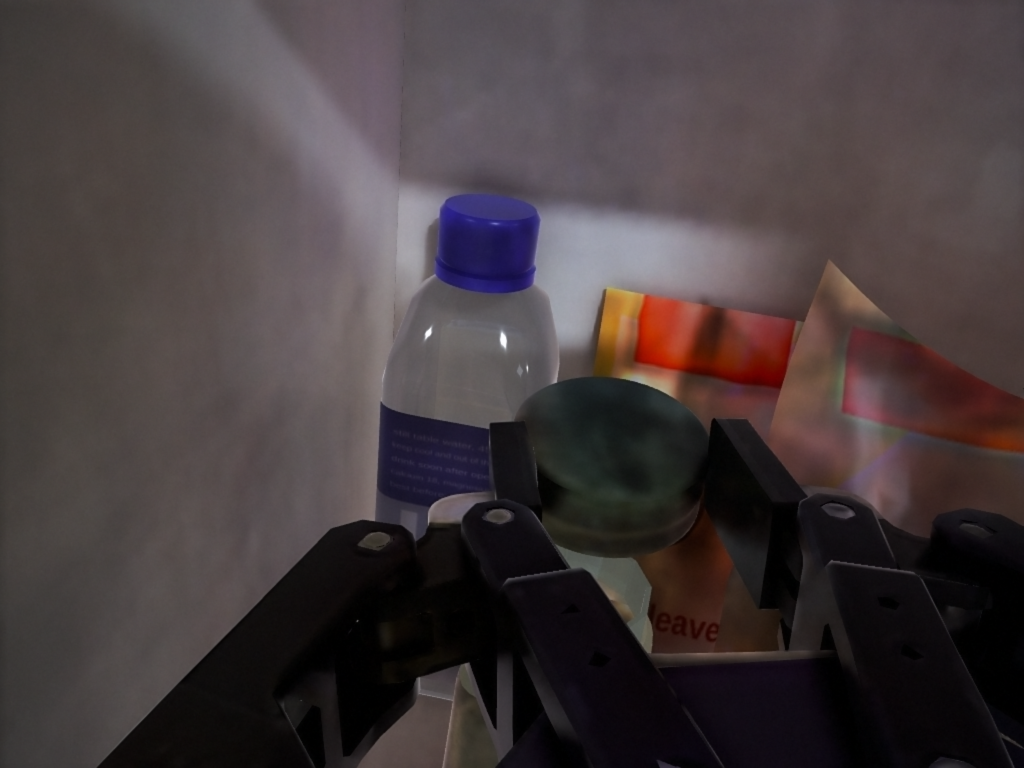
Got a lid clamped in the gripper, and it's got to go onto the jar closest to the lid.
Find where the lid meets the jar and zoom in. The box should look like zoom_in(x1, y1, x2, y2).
zoom_in(340, 300, 770, 730)
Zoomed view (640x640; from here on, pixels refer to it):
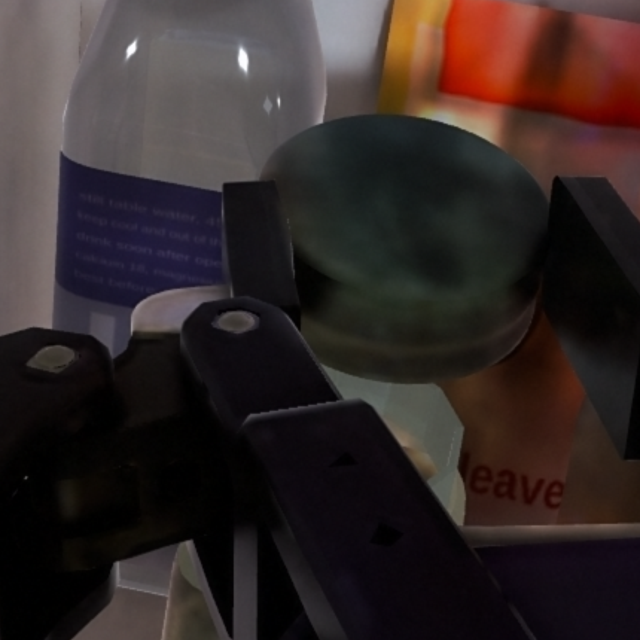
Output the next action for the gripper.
Tilt the lid's upper end 7 degrees further from the camera, pivoting on its lower end. Shift the lid 2 mm to the left and 3 mm further from the camera. Then guide it straight on.
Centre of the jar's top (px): (348, 418)
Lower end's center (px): (389, 276)
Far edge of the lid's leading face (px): (404, 191)
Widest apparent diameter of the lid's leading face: 290 px
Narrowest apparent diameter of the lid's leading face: 192 px
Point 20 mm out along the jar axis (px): (365, 322)
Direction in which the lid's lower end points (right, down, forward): [-0.07, 0.83, 0.56]
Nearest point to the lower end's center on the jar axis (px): (376, 261)
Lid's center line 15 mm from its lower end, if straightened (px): (405, 193)
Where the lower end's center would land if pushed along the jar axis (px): (360, 434)
